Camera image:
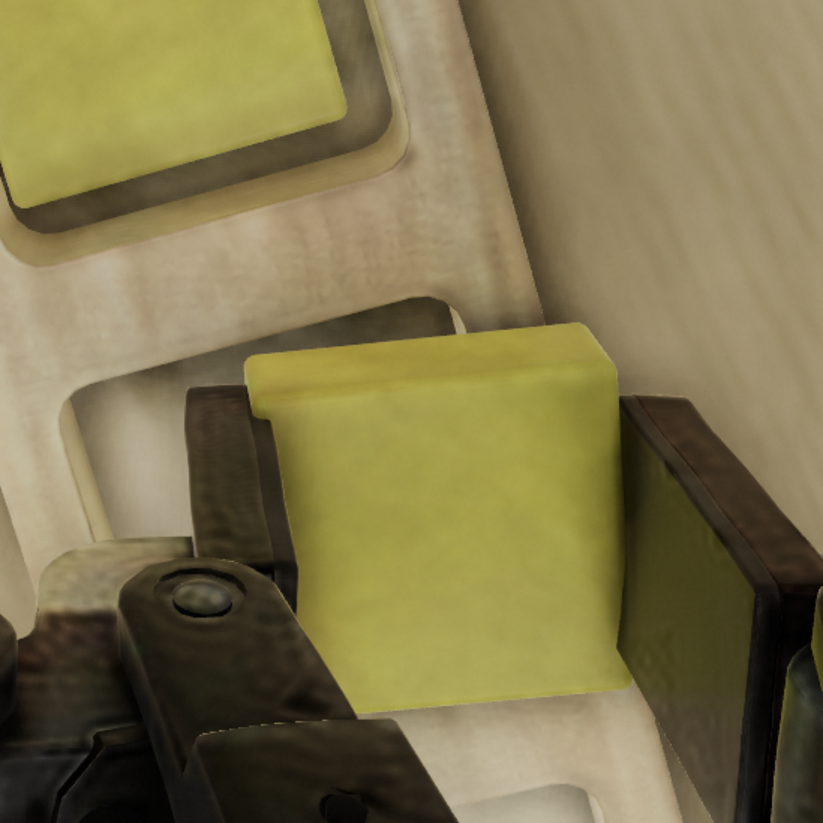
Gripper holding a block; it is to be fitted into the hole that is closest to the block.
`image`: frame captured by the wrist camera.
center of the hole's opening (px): (305,529)
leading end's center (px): (425,492)
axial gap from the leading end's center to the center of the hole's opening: 1.9 mm
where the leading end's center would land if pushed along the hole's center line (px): (422,484)
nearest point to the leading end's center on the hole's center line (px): (307,537)

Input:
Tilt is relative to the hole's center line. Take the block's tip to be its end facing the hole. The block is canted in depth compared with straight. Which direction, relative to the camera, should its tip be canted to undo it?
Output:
Away from the camera

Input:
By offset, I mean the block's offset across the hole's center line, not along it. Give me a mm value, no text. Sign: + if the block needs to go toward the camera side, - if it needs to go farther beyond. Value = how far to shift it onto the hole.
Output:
-1.4

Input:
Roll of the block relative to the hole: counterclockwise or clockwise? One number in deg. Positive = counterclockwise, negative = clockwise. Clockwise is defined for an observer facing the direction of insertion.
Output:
-10

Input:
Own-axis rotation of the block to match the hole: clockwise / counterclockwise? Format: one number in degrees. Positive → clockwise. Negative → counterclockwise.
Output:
-10

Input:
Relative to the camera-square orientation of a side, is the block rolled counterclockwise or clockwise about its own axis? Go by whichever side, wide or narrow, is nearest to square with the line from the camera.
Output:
clockwise

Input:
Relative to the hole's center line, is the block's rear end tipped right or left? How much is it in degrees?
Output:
right, 1°
